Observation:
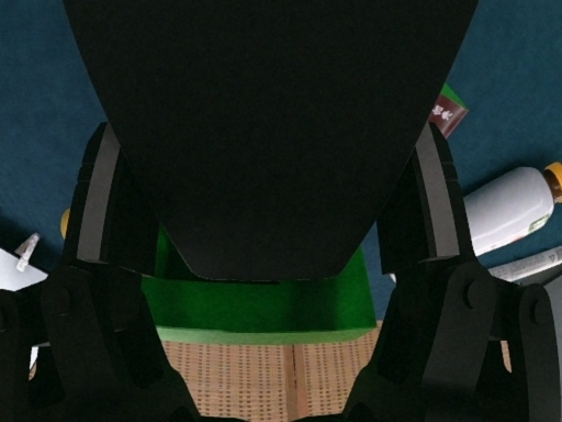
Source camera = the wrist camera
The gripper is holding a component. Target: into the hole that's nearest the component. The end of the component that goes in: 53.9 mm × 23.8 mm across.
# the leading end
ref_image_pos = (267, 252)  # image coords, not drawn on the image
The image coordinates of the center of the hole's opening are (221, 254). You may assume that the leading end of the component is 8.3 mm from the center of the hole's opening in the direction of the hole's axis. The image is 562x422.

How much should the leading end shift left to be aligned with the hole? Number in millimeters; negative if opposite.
17.4

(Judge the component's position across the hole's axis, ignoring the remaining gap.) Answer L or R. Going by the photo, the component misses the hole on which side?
R

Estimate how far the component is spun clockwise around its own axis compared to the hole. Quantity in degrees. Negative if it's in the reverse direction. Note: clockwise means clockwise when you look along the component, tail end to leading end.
1

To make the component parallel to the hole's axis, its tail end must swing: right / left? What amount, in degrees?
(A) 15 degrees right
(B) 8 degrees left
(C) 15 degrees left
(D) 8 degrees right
D

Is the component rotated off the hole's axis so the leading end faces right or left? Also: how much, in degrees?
right, 8 degrees

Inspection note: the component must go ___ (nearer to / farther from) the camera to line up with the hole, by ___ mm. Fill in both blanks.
Farther from, 0.8 mm

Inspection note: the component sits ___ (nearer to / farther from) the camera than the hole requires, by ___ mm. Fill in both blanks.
Nearer to, 0.8 mm

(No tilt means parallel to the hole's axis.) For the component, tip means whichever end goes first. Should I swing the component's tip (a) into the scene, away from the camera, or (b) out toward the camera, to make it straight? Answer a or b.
b

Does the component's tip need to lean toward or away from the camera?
It needs to lean toward the camera.

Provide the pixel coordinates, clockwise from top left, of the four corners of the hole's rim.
(160, 224), (286, 232), (290, 285), (150, 277)

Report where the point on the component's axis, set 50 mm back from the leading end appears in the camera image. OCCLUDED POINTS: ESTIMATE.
(266, 160)

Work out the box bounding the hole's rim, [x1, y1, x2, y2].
[150, 224, 290, 285]

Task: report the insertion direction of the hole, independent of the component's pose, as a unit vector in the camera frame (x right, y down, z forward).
[-0.18, 0.60, 0.78]

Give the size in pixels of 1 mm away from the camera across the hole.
2.2

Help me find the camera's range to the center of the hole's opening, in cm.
11.7 cm

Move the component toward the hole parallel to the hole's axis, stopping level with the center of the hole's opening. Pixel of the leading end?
(264, 262)

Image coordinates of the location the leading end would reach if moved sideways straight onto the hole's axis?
(221, 244)
